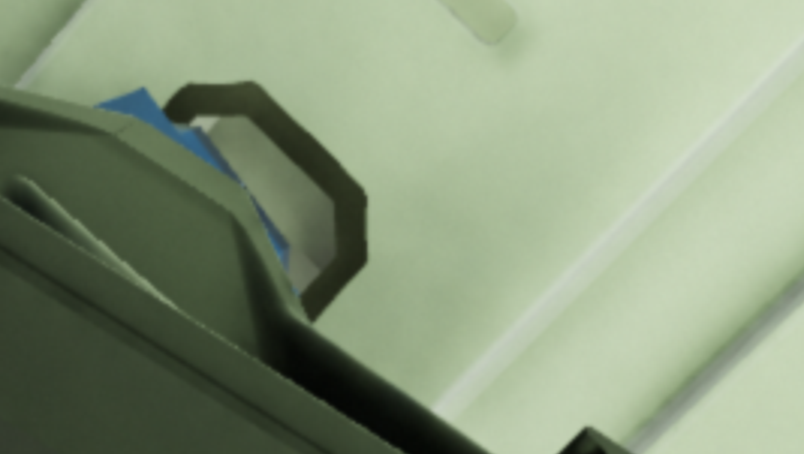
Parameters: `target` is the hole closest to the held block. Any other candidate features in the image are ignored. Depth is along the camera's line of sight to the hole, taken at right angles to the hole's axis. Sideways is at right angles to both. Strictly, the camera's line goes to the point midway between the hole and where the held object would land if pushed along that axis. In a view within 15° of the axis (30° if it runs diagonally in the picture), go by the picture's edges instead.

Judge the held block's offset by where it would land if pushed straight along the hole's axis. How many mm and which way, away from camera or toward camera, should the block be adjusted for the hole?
1.9 mm away from the camera.
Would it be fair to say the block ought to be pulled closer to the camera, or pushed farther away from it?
pushed
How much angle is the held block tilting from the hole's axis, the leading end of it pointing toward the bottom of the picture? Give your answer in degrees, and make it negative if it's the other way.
0
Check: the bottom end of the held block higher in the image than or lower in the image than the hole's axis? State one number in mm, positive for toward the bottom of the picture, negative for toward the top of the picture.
-0.4
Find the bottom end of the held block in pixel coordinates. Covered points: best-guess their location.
x=211, y=213
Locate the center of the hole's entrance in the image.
x=255, y=196
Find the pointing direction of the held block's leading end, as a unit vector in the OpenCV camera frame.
[0.39, -0.18, 0.90]
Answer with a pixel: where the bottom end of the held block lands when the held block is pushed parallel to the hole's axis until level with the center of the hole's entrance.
x=270, y=183
